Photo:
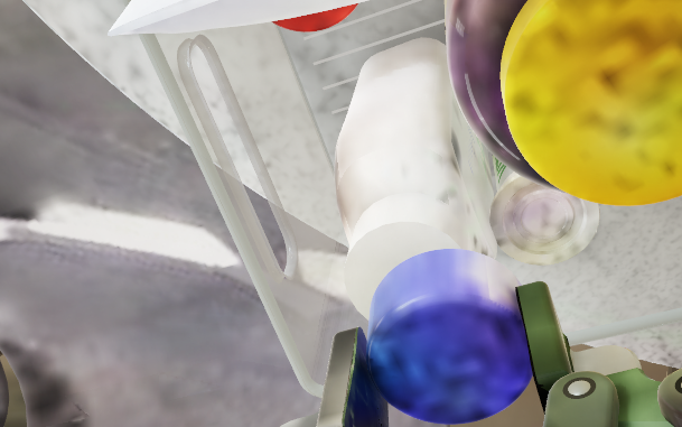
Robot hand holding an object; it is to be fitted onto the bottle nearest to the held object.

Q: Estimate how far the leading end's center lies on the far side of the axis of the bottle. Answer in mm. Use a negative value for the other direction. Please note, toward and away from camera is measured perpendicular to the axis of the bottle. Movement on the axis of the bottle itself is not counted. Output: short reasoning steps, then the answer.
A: Leading end at [448, 315], bottle at [407, 279]
Gap along the axis ≈ 29.4 mm
Pushed straight on, it lands at [447, 254]
Its miss has a component of 26.9 px closer to the camera
Scale that way ≈ 3.15 px/mm
Offset = 26.9 / 3.15 = 8.5 mm
So: -8.5
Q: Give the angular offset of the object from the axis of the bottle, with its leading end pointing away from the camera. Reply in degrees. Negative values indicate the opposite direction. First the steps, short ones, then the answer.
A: If it were straight, the object would be seen about 34° from end-on
It's seen about 40° from end-on
Its rear end leans 40 - 34 = 6° farther from the camera, so its leading end points closer to the camera
So: -6
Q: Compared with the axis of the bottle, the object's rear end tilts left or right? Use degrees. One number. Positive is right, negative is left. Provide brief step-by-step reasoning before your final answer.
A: Leading end at [448, 315]
10 mm back along its center line: [450, 343]
If it were straight, that would be at [449, 340]
The difference has a component of 1.7 px right
At about 4.39 px/mm, that's 1.7 / 4.39 = 0.4 mm
Its rear end leans asin(0.4 / 10) = 2° that way, so its leading end points left
So: 2
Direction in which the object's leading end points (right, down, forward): [0.06, -0.55, 0.83]
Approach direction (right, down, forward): [0.10, -0.47, 0.88]
